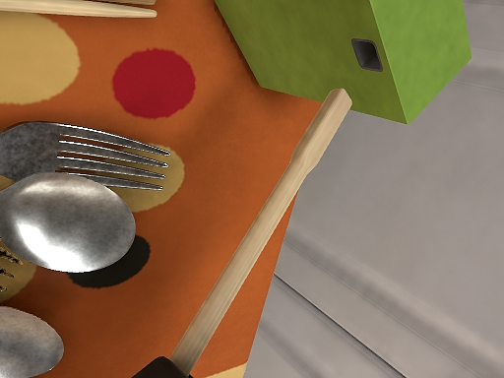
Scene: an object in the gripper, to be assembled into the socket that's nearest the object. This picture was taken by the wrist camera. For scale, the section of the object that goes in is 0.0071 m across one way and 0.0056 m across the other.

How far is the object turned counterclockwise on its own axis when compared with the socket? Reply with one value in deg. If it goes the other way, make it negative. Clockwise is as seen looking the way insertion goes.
10

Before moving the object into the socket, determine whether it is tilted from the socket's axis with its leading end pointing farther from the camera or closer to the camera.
farther

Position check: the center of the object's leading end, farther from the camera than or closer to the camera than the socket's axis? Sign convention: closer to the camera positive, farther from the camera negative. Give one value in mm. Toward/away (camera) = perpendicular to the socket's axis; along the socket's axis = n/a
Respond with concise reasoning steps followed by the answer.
Leading end at (342, 95), socket at (367, 55)
Gap along the axis ≈ 13.5 mm
Pushed straight in, it lands at (369, 69)
Its miss has a component of 7.8 px farther from the camera
Scale that way ≈ 1.89 px/mm
Offset = 7.8 / 1.89 = 4.1 mm
=> -4.1

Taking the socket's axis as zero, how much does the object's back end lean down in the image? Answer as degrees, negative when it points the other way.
11
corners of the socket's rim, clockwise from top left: (352, 40), (373, 42), (382, 70), (361, 66)
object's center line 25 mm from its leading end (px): (307, 153)
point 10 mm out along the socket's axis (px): (346, 74)
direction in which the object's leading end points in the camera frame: [0.49, -0.77, 0.41]
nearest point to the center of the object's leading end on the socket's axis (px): (339, 82)
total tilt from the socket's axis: 16°
